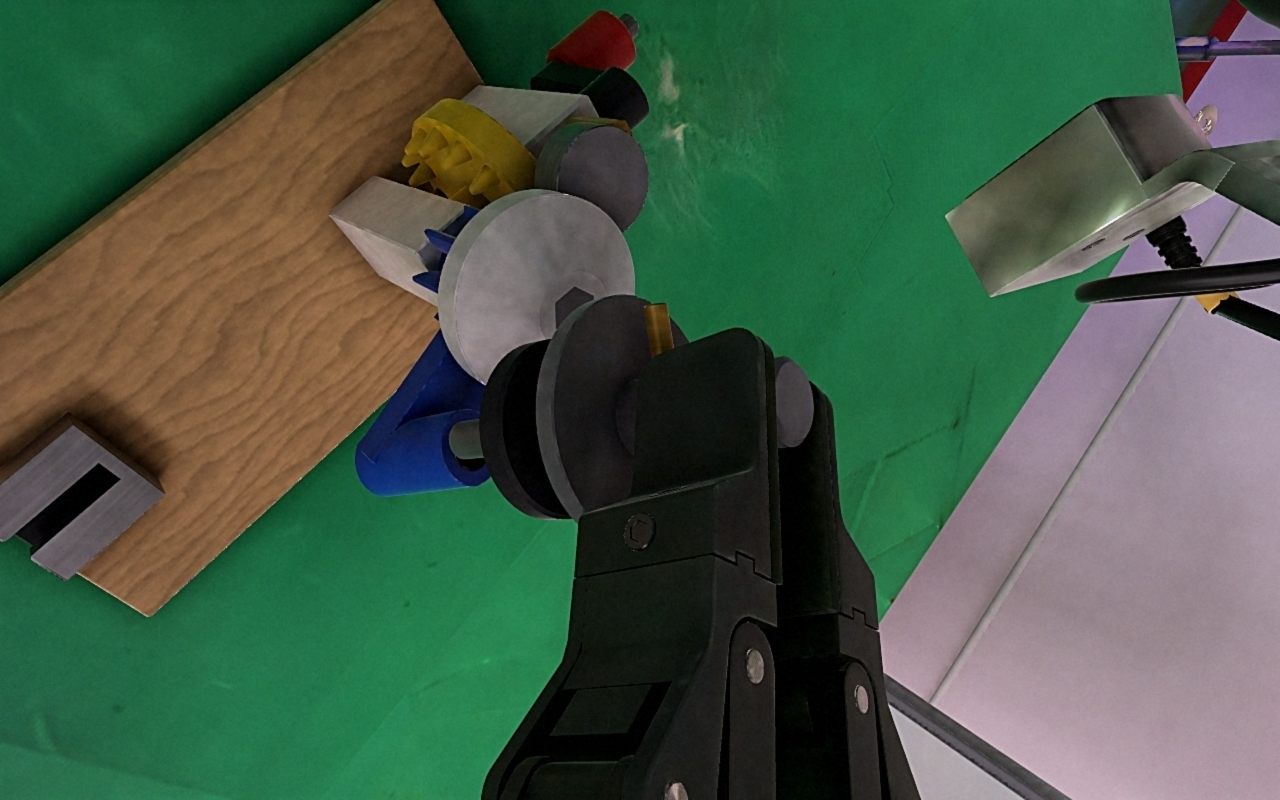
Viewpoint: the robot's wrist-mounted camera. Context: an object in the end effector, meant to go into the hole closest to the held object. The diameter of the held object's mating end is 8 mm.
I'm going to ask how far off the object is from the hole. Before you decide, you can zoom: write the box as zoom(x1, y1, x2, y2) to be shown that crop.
zoom(390, 380, 570, 560)
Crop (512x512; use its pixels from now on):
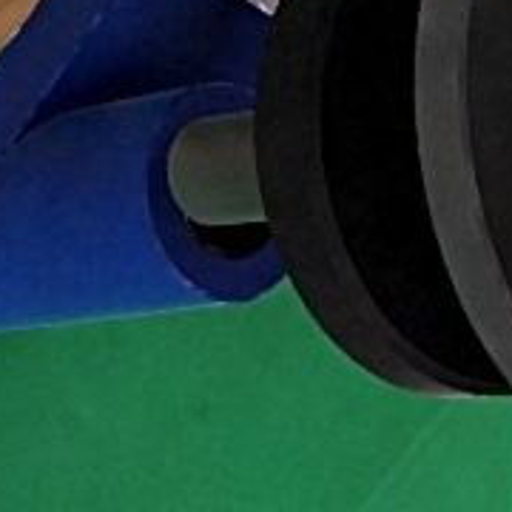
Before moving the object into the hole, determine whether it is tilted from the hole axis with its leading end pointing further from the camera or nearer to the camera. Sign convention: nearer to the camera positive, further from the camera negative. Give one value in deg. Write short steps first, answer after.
Leading end at [204, 172]
20 mm back along its center line: [390, 149]
If it were straight, that would be at [397, 146]
The difference has a component of 7.3 px nearer to the camera
At about 10.22 px/mm, that's 7.3 / 10.22 = 0.7 mm
Its tail end leans asin(0.7 / 20) = 2° that way, so its leading end points further from the camera
=> -2
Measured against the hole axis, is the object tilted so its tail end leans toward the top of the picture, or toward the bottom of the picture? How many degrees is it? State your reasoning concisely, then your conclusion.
Leading end at [204, 172]
20 mm back along its center line: [390, 149]
If it were straight, that would be at [397, 146]
The difference has a component of 2.9 px toward the bottom of the picture
At about 14.51 px/mm, that's 2.9 / 14.51 = 0.2 mm
Its tail end leans asin(0.2 / 20) = 1° that way, so its leading end points toward the top of the picture
=> 1° down
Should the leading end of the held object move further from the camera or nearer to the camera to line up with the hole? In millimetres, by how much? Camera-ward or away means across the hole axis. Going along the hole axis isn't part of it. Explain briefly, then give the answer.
Leading end at [204, 172], hole at [230, 191]
Gap along the axis ≈ 3.1 mm
Pushed straight in, it lands at [176, 175]
Its miss has a component of 51.6 px nearer to the camera
Scale that way ≈ 10.17 px/mm
Offset = 51.6 / 10.17 = 5.1 mm
=> 5.1 mm further
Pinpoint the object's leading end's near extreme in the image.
[160, 177]
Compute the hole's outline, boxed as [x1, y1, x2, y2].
[185, 134, 272, 247]
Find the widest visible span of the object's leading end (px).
108
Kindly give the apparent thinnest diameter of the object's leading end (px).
85
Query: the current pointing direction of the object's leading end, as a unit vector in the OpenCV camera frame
[-0.77, 0.11, 0.62]
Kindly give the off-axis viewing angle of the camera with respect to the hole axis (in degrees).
42
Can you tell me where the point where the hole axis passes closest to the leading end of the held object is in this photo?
[257, 187]
